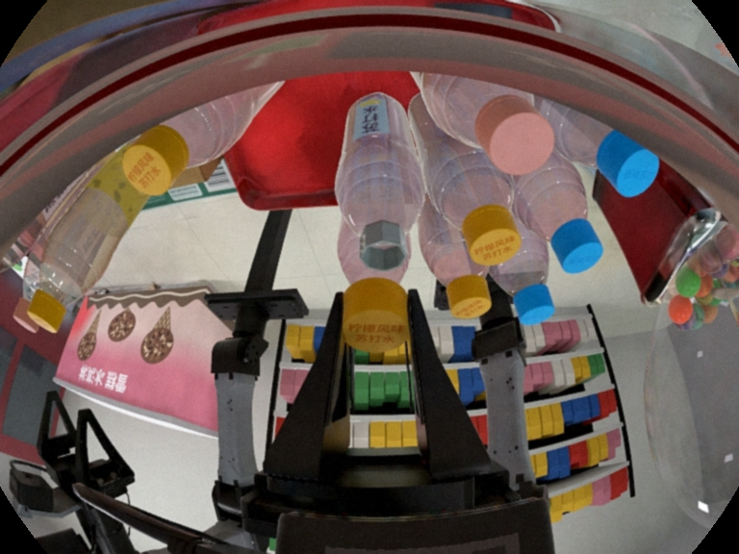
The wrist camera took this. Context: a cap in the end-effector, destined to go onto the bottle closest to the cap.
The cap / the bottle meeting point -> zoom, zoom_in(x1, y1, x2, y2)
zoom_in(260, 170, 460, 370)
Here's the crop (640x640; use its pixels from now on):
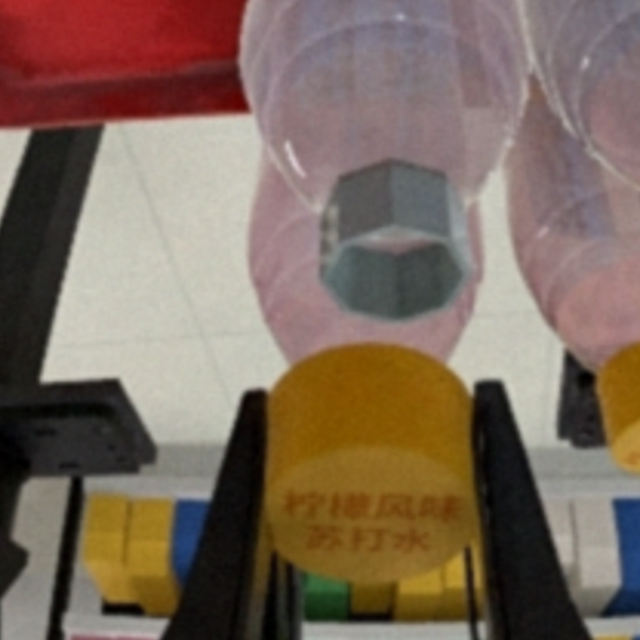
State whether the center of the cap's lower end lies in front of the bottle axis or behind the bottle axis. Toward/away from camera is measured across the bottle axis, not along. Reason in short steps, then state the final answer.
Leading end at (369, 423), bottle at (396, 278)
Gap along the axis ≈ 29.9 mm
Pushed straight on, it lands at (367, 269)
Its miss has a component of 9.4 px toward the viewer
Scale that way ≈ 3.91 px/mm
Offset = 9.4 / 3.91 = 2.4 mm
Answer: in front
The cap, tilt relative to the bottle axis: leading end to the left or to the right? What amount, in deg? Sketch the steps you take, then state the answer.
Leading end at (369, 423)
10 mm back along its center line: (370, 474)
If it were straight, that would be at (369, 483)
The difference has a component of 0.5 px to the right
At about 7.13 px/mm, that's 0.5 / 7.13 = 0.1 mm
Its rear end leans asin(0.1 / 10) = 1° that way, so its leading end points to the left
Answer: left, 1°
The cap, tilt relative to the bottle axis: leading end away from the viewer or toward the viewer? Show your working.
Leading end at (369, 423)
10 mm back along its center line: (370, 474)
If it were straight, that would be at (369, 483)
The difference has a component of 7.6 px toward the viewer
At about 3.36 px/mm, that's 7.6 / 3.36 = 2.3 mm
Its rear end leans asin(2.3 / 10) = 13° that way, so its leading end points away from the viewer
Answer: away
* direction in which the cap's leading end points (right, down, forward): [0.00, -0.65, 0.76]
